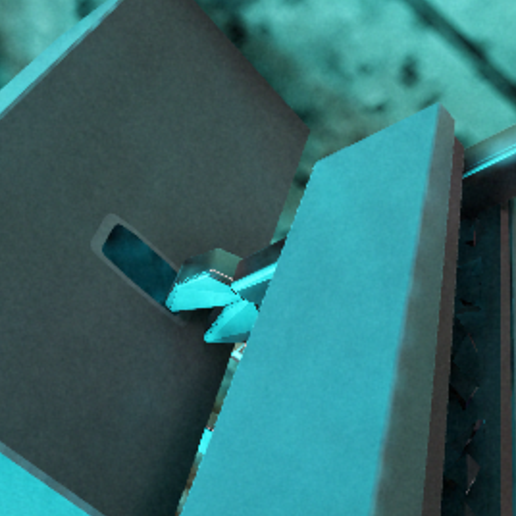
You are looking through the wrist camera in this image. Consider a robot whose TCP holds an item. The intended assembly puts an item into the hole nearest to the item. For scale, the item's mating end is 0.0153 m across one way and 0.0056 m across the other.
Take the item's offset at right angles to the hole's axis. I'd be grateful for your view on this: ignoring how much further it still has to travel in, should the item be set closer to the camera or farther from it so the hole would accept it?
closer
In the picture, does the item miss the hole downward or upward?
It misses downward in the picture.
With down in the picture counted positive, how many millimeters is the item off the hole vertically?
8.5 mm
